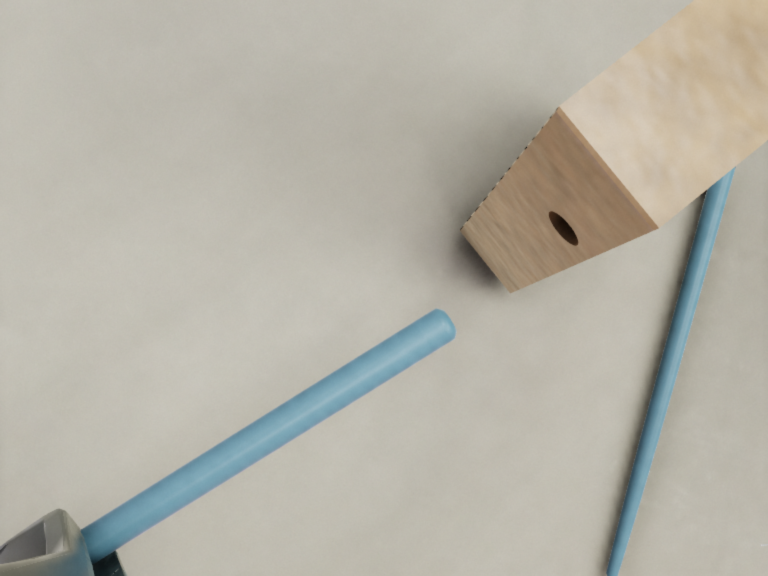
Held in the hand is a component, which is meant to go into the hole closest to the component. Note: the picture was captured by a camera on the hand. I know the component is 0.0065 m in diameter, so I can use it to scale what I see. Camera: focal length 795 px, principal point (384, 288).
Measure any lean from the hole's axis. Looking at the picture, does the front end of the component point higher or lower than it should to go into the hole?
lower
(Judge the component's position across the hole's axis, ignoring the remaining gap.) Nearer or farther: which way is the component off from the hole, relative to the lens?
Nearer
